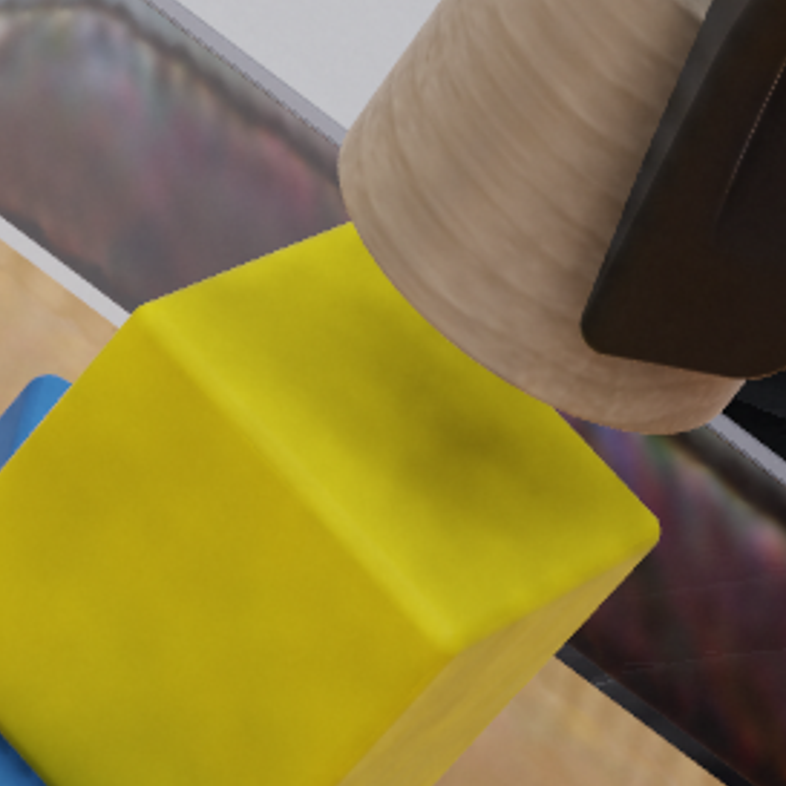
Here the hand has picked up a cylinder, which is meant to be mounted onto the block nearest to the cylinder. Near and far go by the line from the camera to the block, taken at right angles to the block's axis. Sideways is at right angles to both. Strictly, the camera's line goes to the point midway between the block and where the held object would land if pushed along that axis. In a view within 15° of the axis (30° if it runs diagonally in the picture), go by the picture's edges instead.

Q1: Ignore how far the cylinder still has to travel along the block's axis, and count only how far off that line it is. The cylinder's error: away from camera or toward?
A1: Away from the camera.
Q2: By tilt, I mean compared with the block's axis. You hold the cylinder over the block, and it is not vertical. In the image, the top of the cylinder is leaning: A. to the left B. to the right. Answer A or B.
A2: A
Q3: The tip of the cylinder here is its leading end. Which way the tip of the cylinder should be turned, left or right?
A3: It should be turned to the left.
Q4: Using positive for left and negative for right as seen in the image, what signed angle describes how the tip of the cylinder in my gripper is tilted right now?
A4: -4°
